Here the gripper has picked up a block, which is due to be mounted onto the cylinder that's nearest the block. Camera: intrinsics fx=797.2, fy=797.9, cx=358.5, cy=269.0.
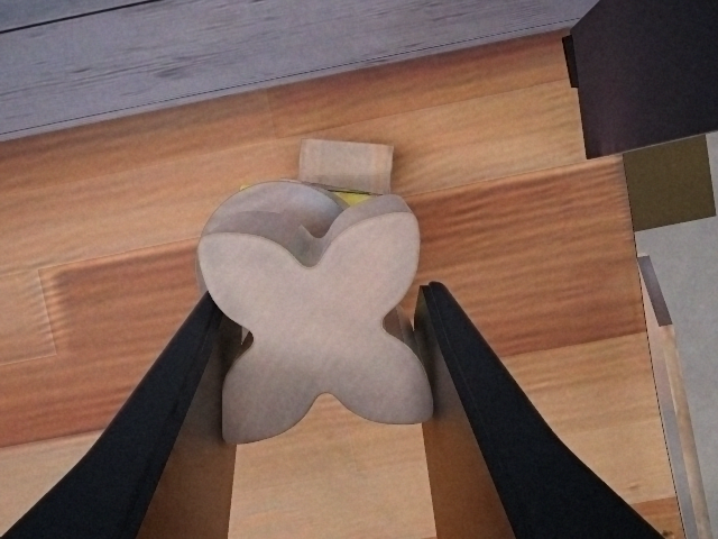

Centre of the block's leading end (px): (325, 288)
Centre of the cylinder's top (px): (279, 266)
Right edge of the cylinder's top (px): (365, 266)
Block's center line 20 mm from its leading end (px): (319, 322)
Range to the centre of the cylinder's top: 13.2 cm
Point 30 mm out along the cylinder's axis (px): (244, 285)
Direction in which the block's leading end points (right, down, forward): [-0.01, -0.17, 0.99]
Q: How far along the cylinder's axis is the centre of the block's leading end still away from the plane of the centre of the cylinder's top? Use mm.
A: Unclear from nearly end-on: roughly 7 to 21 mm. A side view would help.
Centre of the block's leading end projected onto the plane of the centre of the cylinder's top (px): (335, 276)
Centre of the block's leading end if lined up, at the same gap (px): (259, 277)
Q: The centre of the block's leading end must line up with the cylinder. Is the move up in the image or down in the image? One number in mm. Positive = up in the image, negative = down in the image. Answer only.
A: 2
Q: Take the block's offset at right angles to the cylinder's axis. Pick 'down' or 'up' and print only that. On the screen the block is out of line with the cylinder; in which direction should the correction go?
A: up
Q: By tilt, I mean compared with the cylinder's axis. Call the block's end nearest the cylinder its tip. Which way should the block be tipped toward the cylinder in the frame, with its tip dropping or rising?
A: dropping
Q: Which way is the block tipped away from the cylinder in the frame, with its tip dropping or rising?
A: rising
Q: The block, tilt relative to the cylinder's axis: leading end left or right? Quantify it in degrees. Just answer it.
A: Left, 3.1°
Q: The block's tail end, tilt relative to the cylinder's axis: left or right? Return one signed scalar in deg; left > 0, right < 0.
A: -3.1
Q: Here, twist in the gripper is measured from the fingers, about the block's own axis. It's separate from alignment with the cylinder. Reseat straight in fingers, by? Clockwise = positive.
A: +5.5°
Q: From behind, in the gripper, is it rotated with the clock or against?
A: against
